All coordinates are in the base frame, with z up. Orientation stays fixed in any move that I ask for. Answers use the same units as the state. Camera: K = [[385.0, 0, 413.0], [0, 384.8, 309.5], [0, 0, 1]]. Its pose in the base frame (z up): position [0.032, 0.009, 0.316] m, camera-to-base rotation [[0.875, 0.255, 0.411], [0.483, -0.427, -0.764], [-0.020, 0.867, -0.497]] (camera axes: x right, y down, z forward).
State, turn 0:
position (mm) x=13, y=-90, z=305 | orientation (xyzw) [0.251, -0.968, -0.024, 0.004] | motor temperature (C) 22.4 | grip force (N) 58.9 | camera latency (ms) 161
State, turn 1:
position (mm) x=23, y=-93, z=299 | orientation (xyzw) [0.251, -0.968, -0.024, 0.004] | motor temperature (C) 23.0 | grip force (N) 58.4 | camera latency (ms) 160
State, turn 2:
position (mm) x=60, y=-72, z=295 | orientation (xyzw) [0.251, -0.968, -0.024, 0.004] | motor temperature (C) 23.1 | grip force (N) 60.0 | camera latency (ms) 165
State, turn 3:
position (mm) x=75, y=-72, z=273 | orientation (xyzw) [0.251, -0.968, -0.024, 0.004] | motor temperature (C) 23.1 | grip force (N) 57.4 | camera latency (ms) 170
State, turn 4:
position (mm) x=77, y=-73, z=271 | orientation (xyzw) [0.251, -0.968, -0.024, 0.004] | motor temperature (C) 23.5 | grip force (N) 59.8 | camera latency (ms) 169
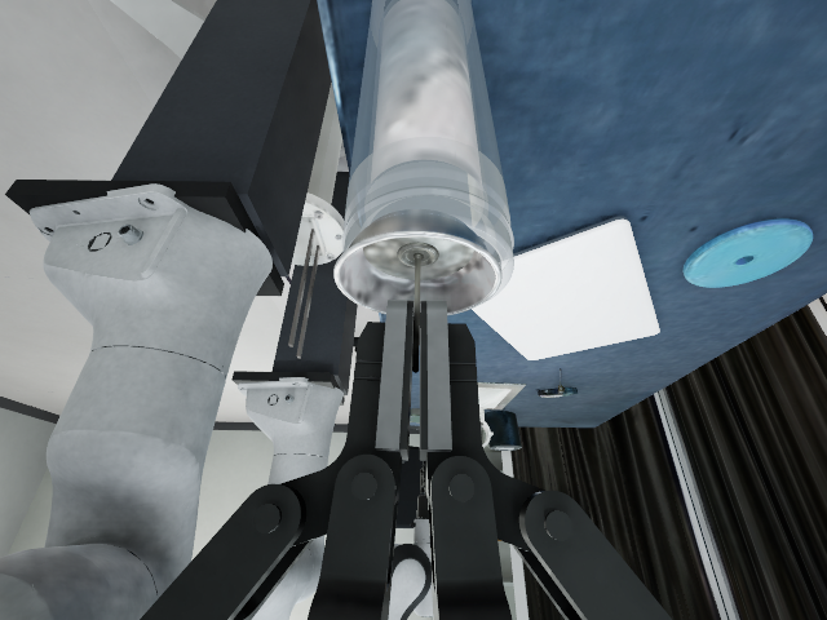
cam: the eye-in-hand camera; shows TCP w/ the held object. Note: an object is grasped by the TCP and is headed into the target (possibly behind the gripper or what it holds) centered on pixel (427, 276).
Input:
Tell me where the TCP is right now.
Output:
x=77, y=-73, z=271

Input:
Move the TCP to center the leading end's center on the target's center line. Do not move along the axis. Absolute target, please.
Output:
x=92, y=-93, z=271

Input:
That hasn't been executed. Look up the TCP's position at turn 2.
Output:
x=60, y=-72, z=295
